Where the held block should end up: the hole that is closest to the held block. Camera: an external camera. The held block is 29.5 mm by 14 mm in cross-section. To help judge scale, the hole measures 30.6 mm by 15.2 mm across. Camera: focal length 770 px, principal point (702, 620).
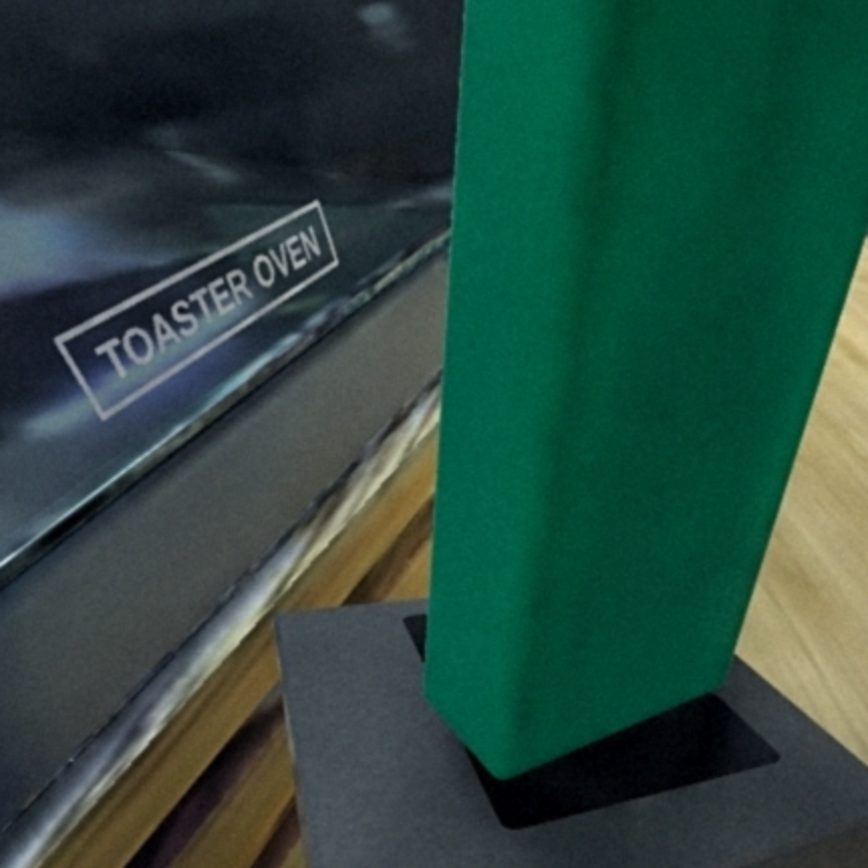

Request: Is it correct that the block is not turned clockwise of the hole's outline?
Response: Yes

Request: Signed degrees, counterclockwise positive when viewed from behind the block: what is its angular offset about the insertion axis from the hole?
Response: +16

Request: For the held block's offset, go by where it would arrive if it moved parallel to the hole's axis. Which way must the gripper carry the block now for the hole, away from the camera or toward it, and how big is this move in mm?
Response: Toward the camera, 1.6 mm.

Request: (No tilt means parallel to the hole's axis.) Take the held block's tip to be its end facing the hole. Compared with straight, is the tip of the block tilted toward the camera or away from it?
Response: The tip is tilted 7° away from the camera.

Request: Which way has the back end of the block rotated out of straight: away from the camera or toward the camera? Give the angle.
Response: Toward the camera, 7°

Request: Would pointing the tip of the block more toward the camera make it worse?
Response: No

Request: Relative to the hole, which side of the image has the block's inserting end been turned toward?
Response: Left

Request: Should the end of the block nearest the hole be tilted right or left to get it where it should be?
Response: right

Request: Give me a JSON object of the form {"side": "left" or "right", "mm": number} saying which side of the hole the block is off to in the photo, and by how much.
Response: {"side": "left", "mm": 4.8}
